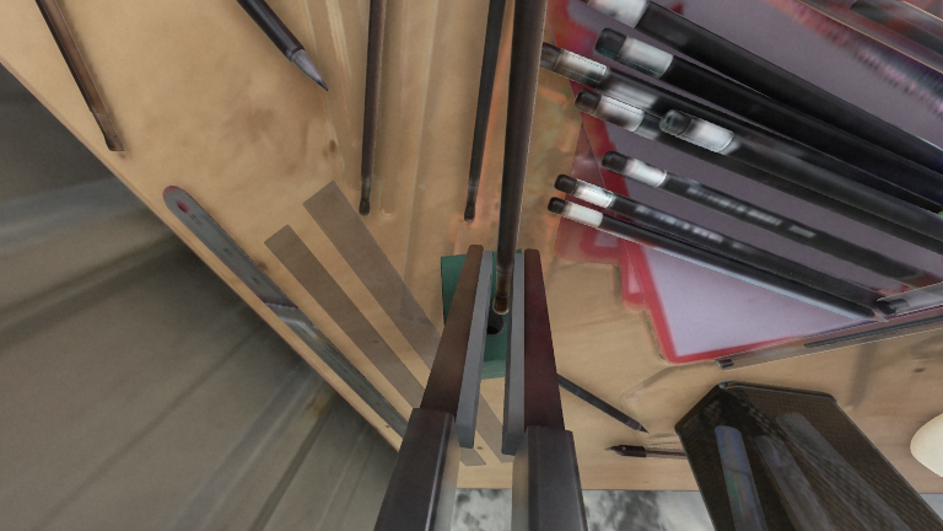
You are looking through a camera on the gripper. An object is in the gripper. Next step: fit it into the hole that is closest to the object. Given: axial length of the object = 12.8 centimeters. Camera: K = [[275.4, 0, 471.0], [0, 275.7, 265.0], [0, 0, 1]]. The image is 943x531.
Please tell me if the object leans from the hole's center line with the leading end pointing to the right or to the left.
right
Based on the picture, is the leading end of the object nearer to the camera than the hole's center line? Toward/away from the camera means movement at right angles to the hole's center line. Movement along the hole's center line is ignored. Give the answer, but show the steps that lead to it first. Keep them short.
Leading end at x=501, y=308, hole at x=491, y=322
Gap along the axis ≈ 9.7 mm
Pushed straight in, it lands at x=499, y=318
Its miss has a component of 5.8 px further from the camera
Scale that way ≈ 2.46 px/mm
Offset = 5.8 / 2.46 = 2.4 mm
So: no
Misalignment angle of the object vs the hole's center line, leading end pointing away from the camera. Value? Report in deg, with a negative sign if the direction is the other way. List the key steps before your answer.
If it were straight, the object would be seen about 24° from end-on
It's seen about 41° from end-on
Its tail end leans 41 - 24 = 17° further from the camera, so its leading end points nearer to the camera
So: -17
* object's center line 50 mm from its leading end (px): x=514, y=171
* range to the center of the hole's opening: 10.9 cm
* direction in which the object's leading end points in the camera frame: [0.01, 0.76, 0.65]
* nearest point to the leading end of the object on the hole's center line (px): x=492, y=312
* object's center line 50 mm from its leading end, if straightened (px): x=519, y=211
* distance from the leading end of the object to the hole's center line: 3.6 mm
